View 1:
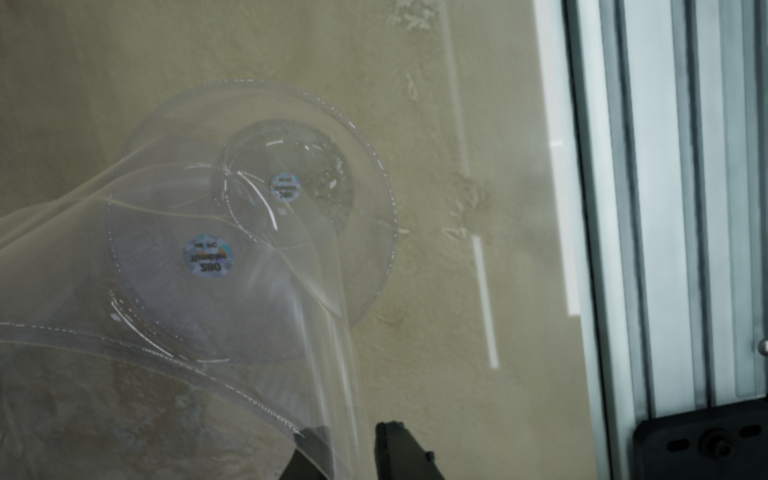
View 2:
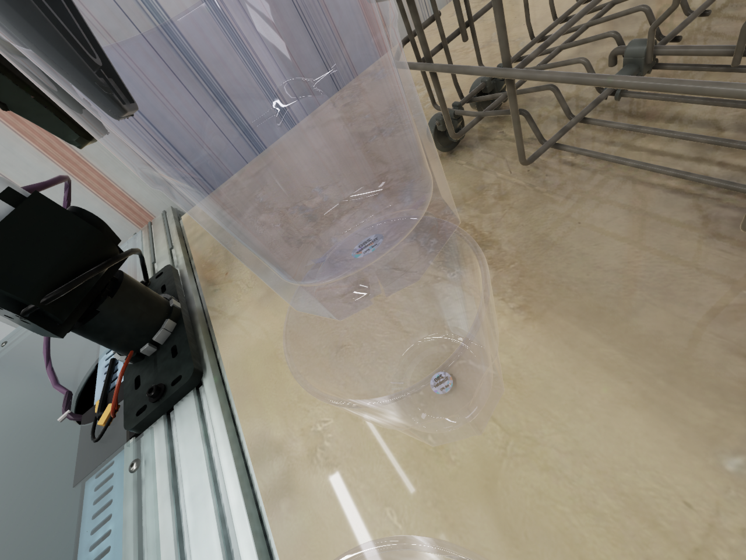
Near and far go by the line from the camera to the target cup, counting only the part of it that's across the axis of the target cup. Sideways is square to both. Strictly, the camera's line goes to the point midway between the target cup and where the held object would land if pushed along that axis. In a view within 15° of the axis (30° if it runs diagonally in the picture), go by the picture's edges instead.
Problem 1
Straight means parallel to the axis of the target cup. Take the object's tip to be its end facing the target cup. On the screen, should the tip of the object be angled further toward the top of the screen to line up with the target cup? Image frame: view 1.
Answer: No
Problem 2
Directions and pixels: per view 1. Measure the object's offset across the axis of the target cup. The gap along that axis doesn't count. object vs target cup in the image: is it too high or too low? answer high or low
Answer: low
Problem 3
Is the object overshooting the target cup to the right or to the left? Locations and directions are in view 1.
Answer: left
